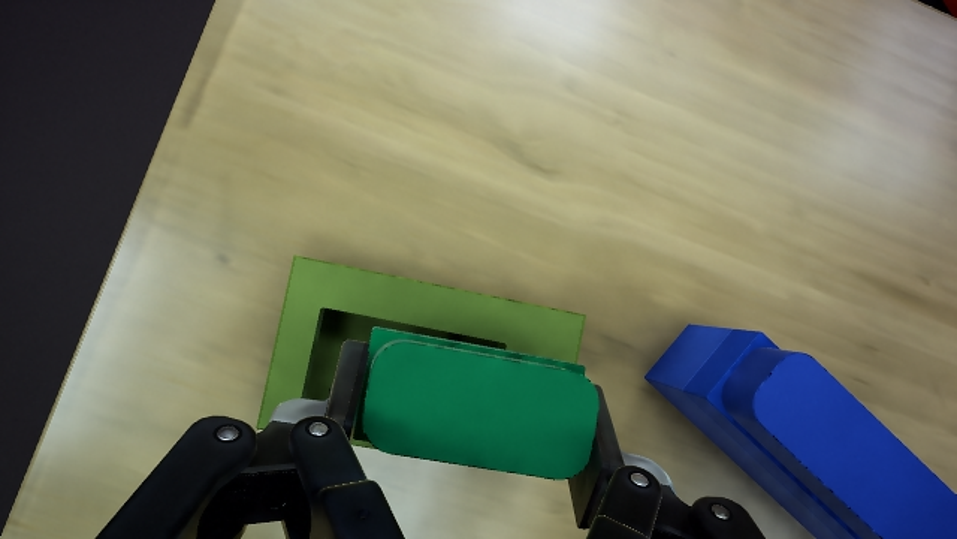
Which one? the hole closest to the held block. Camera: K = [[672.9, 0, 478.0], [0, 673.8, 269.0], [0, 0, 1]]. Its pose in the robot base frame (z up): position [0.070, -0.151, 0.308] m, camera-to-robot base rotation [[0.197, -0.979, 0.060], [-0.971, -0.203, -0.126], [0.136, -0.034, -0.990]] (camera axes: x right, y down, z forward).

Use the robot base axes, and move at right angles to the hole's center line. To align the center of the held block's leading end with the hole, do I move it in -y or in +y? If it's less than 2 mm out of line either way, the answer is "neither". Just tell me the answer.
+y
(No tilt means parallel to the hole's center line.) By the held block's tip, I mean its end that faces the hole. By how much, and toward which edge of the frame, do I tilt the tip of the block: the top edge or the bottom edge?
2° toward the top edge
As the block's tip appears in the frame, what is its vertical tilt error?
Tip tilted down
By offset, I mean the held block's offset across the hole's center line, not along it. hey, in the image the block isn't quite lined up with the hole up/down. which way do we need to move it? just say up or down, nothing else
up
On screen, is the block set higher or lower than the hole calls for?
lower
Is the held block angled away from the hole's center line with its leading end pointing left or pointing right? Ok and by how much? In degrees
1° left
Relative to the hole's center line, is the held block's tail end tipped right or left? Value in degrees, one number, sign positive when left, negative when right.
-1
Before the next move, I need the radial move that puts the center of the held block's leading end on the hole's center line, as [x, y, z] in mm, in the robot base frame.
[0.6, 17.3, 0.0]
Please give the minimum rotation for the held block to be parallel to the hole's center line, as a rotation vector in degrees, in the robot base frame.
[-1, -2, 0]
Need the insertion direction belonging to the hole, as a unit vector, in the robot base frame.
[0.00, 0.00, -1.00]
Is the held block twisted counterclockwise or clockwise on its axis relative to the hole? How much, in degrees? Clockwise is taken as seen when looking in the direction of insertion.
1° counterclockwise
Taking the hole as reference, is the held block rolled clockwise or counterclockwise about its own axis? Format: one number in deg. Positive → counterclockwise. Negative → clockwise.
1
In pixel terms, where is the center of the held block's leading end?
[456, 387]
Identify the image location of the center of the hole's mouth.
[405, 374]
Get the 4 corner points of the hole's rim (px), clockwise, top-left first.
[320, 306], [506, 343], [488, 439], [299, 406]
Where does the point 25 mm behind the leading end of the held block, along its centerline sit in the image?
[466, 396]
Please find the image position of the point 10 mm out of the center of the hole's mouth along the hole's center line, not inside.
[406, 377]
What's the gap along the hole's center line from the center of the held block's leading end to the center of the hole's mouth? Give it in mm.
Hard to tell when looking along the axis: probably 3 to 27 mm. A look from the side would help.
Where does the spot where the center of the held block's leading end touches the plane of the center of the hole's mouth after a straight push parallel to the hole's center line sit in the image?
[454, 384]
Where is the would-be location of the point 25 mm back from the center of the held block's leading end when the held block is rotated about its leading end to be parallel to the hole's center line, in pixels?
[464, 399]
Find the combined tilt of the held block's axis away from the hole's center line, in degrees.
2
